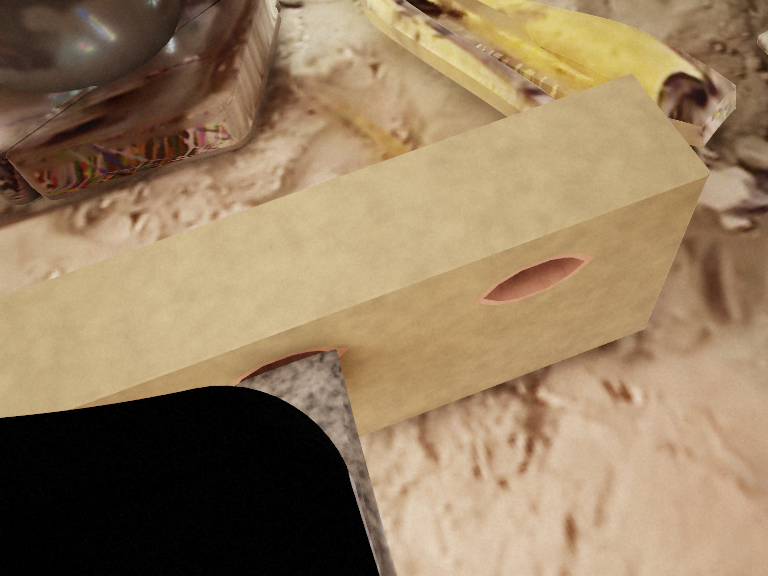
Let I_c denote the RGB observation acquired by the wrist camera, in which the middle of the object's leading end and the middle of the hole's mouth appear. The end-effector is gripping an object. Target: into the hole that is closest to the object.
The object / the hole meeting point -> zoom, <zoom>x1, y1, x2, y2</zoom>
<zoom>160, 240, 360, 440</zoom>
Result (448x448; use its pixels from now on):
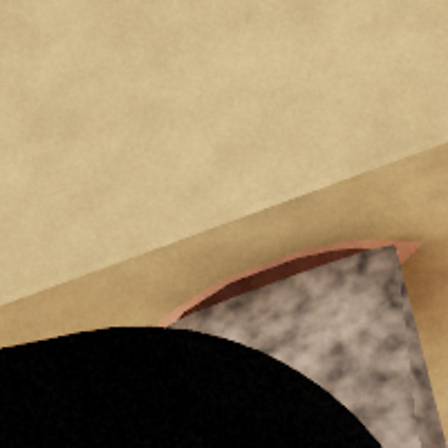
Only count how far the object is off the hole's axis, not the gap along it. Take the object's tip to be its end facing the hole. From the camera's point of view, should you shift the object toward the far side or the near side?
The far side
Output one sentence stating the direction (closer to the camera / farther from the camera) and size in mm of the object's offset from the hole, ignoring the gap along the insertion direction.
The object is 5.7 mm closer to the camera.
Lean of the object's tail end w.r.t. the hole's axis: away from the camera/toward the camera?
Toward
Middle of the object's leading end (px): (280, 285)
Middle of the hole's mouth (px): (280, 295)
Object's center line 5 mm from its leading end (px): (292, 328)
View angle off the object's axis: 60 degrees
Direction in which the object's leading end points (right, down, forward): [-0.31, -0.78, 0.55]
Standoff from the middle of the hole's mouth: 1.8 mm
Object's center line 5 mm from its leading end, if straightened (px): (293, 328)
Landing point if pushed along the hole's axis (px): (275, 269)
